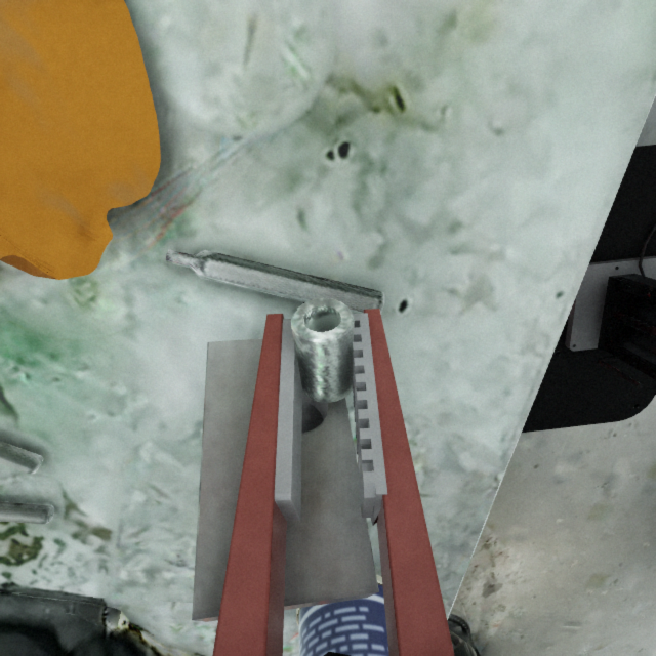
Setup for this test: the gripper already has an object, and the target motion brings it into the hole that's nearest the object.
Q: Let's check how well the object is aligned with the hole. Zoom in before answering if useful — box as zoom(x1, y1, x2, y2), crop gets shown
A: zoom(250, 310, 440, 500)
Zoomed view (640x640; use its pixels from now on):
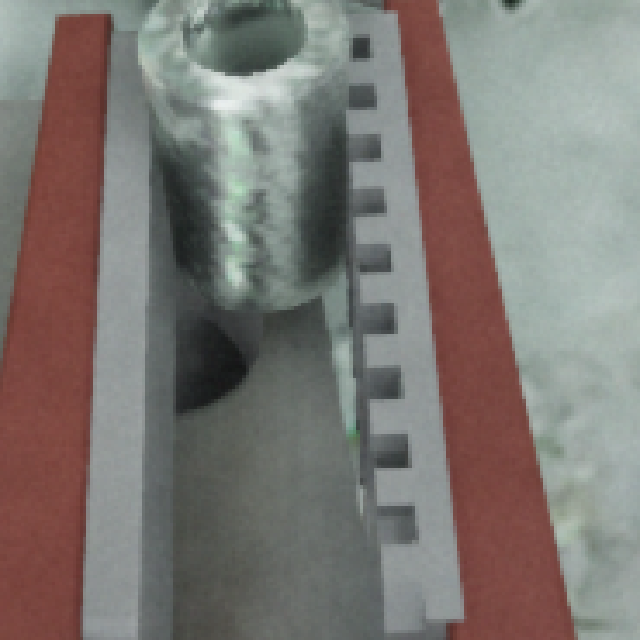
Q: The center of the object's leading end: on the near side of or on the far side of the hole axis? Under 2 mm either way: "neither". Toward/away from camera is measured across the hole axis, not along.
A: neither
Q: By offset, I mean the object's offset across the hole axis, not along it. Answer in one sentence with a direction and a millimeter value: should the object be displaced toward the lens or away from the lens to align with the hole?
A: It should be displaced 1.1 mm toward the lens.
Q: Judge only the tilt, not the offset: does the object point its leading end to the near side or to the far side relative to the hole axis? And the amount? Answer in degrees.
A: Near side, 4.0 degrees
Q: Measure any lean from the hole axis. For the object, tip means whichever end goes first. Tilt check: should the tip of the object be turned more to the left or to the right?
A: left
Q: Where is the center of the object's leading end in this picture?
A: (261, 246)
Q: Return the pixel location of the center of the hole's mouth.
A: (154, 323)
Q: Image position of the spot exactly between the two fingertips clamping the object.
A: (253, 94)
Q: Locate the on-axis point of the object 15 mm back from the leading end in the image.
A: (251, 128)
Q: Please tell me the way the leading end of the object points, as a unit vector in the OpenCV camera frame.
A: [0.05, 0.66, 0.75]
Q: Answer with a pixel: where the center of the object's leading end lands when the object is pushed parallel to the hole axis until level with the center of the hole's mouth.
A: (251, 318)
